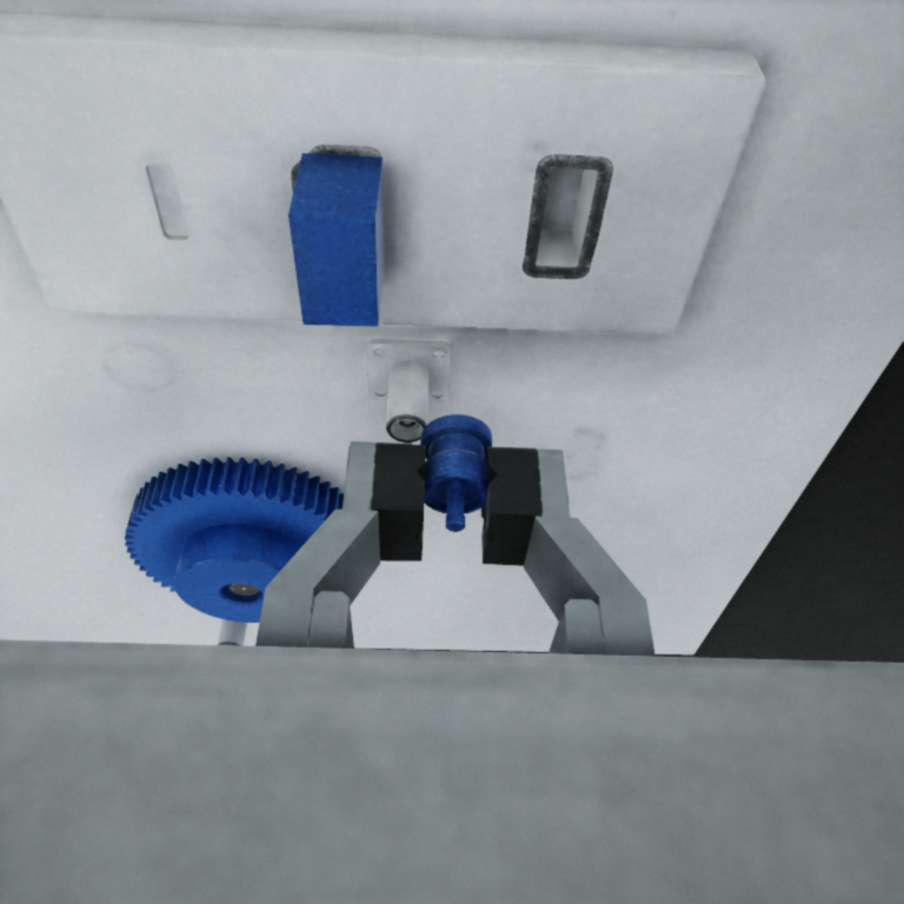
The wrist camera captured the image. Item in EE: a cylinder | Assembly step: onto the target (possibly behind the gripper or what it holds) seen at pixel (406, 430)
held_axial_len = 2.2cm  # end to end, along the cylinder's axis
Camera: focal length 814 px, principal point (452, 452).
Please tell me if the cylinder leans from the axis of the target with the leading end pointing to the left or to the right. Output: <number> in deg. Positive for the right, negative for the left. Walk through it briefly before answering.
Leading end at (456, 435)
20 mm back along its center line: (456, 518)
If it were straight, that would be at (456, 518)
The difference has a component of 0.5 px to the left
At about 5.34 px/mm, that's 0.5 / 5.34 = 0.1 mm
Its rear end leans asin(0.1 / 20) = 0° that way
Answer: 0
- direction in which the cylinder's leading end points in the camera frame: [0.00, -0.79, 0.62]

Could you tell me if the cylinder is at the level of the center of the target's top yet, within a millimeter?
yes
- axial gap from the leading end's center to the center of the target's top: 0.1 mm
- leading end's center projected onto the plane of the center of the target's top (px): (456, 435)
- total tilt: 0 degrees
